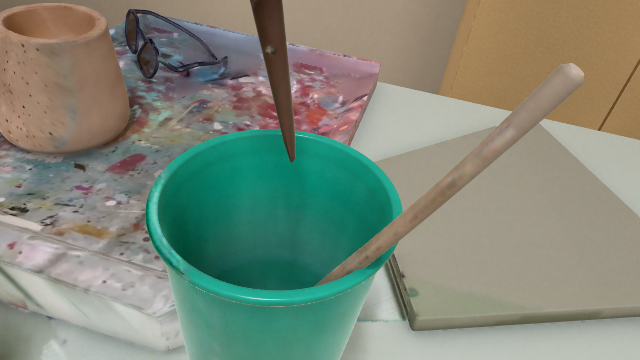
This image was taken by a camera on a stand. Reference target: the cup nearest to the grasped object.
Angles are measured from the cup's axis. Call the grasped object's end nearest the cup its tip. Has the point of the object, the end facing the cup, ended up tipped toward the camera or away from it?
Away from it
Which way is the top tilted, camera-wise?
Toward the camera.
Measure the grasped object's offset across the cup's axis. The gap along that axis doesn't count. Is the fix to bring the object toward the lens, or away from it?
Away from the lens, 3 mm.
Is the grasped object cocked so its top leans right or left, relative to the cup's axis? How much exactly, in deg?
Left, 12 deg
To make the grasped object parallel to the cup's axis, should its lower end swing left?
Yes
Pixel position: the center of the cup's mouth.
(279, 194)
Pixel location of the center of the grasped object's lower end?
(292, 157)
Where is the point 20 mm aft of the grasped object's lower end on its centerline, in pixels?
(283, 101)
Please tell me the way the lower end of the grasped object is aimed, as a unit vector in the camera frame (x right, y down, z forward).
[0.09, 0.76, 0.64]
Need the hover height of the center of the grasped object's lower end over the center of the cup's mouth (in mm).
18 mm
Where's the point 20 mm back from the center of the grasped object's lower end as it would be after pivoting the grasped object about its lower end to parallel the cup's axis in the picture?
(297, 99)
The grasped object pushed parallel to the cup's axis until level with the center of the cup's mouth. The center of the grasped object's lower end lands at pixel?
(288, 200)
